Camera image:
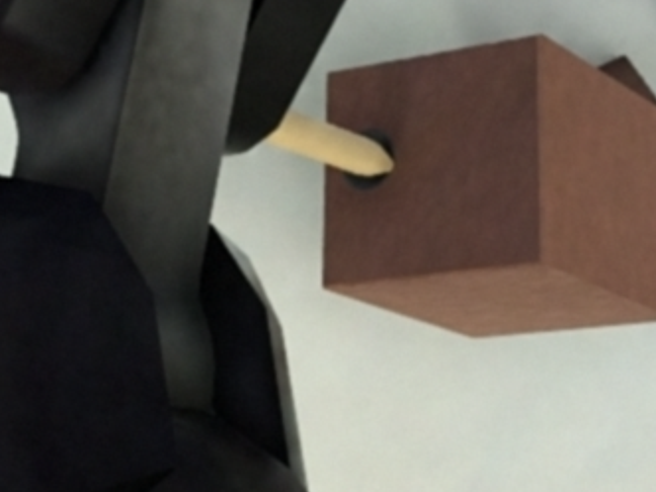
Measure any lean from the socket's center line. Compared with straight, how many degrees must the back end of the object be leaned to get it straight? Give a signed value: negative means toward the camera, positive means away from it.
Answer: -9°
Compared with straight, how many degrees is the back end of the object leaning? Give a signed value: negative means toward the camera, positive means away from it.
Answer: +9°
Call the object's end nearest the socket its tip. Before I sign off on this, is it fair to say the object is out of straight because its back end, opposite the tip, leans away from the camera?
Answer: Yes
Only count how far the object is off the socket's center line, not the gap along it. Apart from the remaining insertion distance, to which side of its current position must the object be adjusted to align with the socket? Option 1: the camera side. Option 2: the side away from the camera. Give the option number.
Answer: 2
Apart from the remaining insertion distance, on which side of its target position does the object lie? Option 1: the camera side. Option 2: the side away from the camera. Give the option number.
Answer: 1
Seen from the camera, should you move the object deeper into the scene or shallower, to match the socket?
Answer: Deeper
